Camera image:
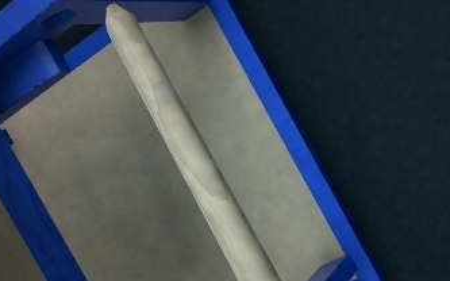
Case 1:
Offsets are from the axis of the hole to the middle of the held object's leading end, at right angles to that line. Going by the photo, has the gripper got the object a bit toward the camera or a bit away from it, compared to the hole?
A bit toward the camera, 13.6 mm.

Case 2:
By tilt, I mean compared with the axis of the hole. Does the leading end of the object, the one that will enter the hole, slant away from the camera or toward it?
away

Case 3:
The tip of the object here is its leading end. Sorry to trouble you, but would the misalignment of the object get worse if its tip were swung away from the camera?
Yes

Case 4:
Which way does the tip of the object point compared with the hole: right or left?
Right

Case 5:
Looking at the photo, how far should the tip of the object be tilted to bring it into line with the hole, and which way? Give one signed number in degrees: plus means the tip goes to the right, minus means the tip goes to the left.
-2°

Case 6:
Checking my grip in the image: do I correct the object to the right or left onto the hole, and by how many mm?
Left, 15.2 mm

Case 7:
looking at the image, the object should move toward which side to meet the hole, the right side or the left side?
the left side

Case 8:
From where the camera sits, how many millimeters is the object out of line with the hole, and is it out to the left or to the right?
15.2 mm, to the right
